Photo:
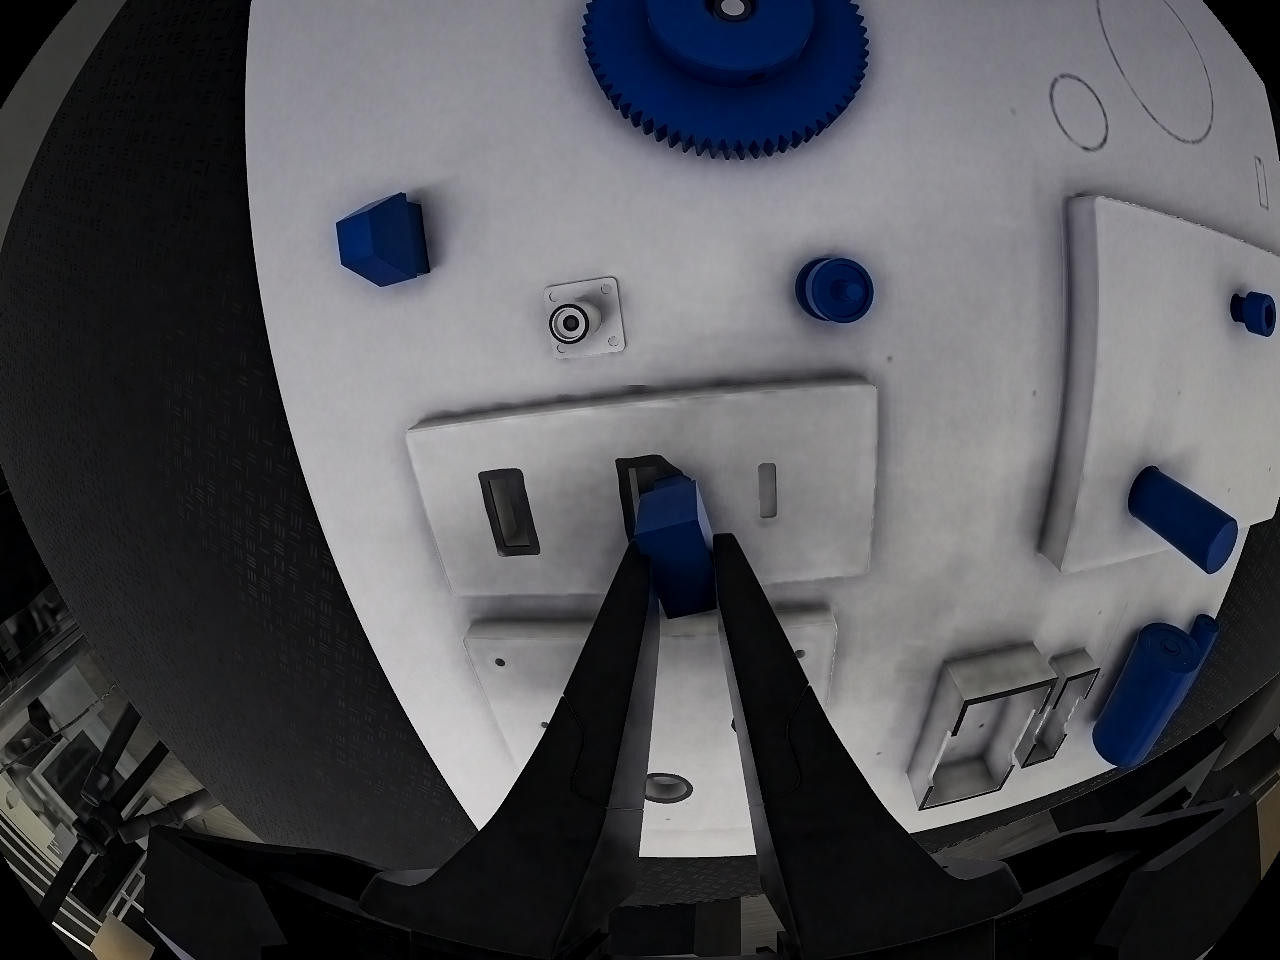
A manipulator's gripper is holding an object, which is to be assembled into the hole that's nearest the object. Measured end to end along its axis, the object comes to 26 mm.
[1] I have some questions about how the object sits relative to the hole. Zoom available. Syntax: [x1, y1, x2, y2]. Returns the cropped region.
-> [580, 410, 780, 610]
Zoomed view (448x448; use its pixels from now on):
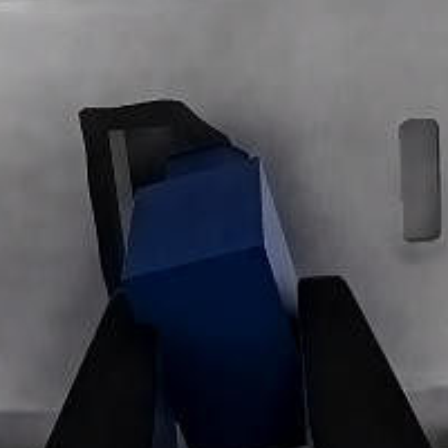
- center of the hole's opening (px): (163, 208)
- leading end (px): (229, 215)
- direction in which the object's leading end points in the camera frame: [0.07, -0.43, 0.90]
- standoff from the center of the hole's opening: 3 mm
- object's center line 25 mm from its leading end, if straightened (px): (221, 340)
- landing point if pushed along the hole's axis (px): (229, 205)

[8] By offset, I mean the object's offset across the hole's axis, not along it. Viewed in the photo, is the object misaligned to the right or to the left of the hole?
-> Right

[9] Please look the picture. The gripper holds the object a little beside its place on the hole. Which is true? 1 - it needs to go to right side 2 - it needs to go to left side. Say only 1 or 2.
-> 2

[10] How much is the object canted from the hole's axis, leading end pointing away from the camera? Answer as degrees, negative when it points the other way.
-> -3.4

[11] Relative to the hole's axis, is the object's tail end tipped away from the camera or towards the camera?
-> away

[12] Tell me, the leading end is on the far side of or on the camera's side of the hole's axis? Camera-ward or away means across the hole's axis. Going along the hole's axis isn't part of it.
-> camera's side

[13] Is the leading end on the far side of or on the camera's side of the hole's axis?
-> camera's side
